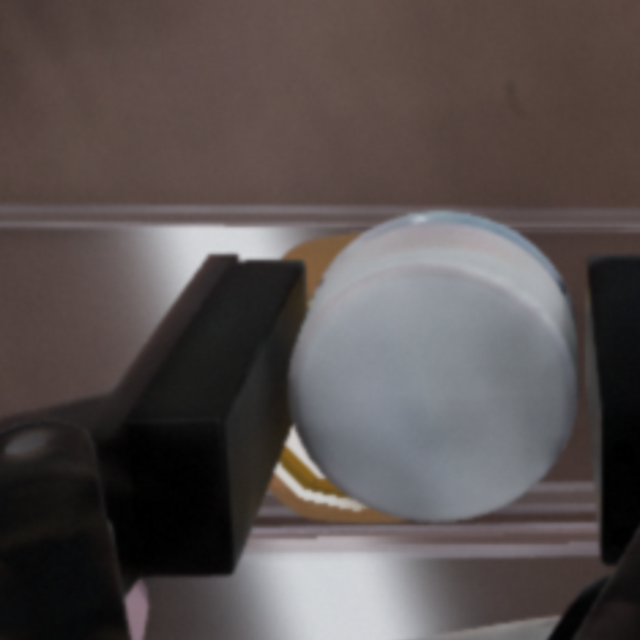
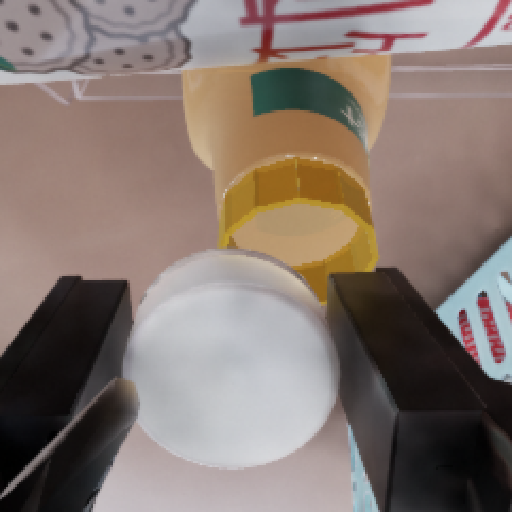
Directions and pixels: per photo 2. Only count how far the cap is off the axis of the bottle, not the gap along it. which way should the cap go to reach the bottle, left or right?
right

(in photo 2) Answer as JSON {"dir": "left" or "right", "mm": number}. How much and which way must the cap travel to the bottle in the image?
{"dir": "right", "mm": 14}

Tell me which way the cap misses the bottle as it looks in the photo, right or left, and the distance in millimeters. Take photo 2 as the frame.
Left, 14 millimeters

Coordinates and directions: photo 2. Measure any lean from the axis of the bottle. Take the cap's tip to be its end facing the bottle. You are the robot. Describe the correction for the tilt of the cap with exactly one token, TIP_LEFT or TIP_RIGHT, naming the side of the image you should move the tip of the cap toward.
TIP_RIGHT

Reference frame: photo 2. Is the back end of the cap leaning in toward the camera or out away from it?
toward

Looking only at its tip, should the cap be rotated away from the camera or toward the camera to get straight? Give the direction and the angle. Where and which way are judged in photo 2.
Toward the camera, 26°

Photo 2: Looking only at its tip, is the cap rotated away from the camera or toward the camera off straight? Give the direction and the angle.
Away from the camera, 26°

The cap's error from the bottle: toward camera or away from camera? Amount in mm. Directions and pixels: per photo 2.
Away from camera, 9 mm.

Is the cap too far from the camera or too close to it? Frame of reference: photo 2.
Too far from the camera, by 9 mm.
